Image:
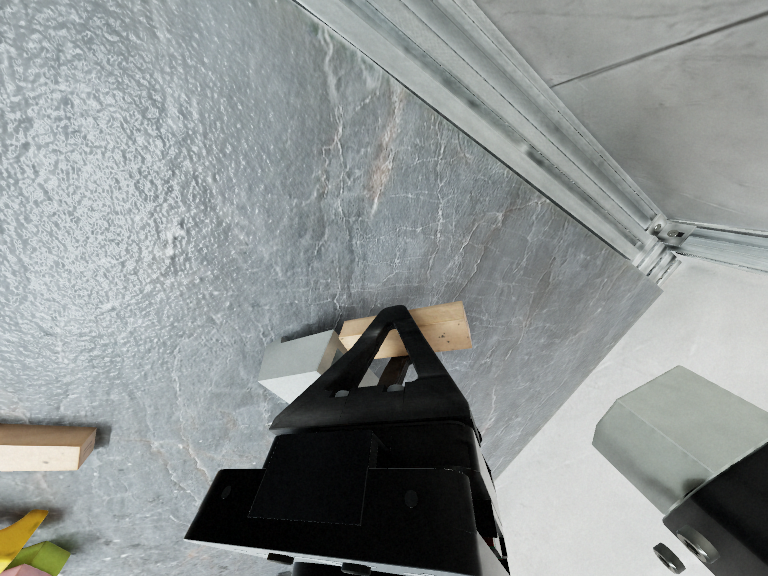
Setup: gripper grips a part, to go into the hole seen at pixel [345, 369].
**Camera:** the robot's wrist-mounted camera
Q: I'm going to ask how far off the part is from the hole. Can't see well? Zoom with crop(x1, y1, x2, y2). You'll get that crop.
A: crop(300, 240, 480, 420)
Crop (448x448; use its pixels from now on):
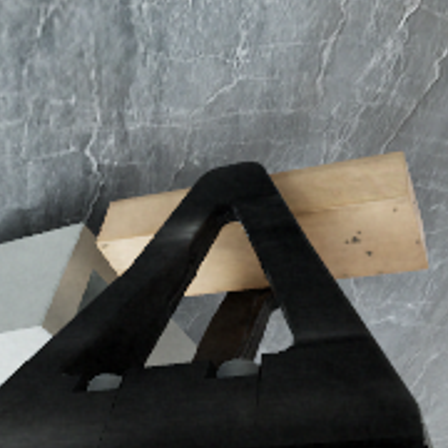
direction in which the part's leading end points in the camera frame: [-0.92, 0.20, 0.34]
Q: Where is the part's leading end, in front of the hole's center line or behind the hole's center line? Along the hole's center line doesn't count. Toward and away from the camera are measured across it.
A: behind
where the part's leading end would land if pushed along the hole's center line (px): (114, 253)
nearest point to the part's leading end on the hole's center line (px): (121, 320)
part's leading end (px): (123, 251)
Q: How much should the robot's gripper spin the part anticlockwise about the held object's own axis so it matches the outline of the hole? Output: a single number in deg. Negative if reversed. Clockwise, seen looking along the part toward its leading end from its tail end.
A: 0
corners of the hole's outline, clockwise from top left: (93, 268), (145, 322), (131, 376), (72, 322)
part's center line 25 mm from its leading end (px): (210, 239)
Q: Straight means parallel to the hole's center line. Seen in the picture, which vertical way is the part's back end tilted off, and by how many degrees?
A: Down, 4°
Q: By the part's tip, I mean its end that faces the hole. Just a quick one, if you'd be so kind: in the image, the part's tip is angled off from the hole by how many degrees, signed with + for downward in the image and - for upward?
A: -4°
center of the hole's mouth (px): (112, 322)
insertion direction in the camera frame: [-0.86, 0.28, 0.43]
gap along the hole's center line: 3.0 mm
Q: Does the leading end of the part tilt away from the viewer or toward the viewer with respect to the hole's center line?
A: toward
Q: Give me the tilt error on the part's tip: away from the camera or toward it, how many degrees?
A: Toward the camera, 7°
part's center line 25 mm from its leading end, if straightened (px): (204, 233)
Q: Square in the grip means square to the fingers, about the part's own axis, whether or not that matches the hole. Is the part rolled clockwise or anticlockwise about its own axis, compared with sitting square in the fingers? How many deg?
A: 0°
